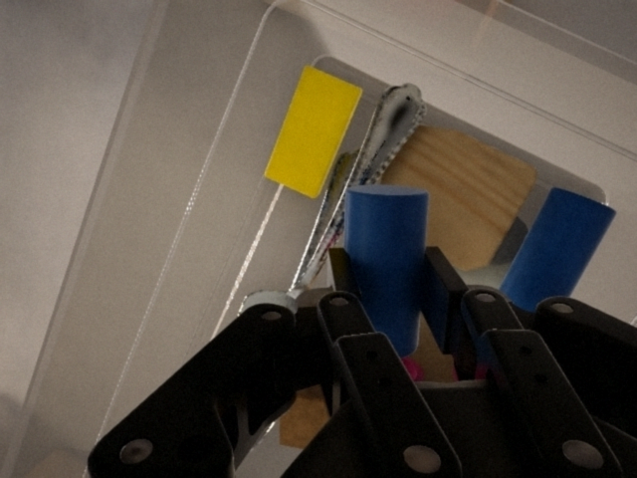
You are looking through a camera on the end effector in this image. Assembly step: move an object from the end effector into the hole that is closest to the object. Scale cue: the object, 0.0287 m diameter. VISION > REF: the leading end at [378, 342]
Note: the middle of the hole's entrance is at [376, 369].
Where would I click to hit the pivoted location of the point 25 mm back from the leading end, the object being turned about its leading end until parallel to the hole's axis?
[382, 279]

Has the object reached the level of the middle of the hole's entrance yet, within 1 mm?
no

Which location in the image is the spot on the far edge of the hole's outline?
[377, 351]

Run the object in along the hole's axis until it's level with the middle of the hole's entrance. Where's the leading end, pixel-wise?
[377, 371]

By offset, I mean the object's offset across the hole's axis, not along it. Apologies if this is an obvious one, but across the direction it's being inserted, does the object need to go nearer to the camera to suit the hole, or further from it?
further

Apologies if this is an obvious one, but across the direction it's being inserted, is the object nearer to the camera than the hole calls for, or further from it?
nearer

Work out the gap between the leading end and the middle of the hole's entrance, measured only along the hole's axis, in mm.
11.9 mm

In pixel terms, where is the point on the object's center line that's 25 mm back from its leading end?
[382, 279]

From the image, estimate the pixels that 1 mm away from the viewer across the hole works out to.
1.3

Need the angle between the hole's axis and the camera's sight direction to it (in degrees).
62°
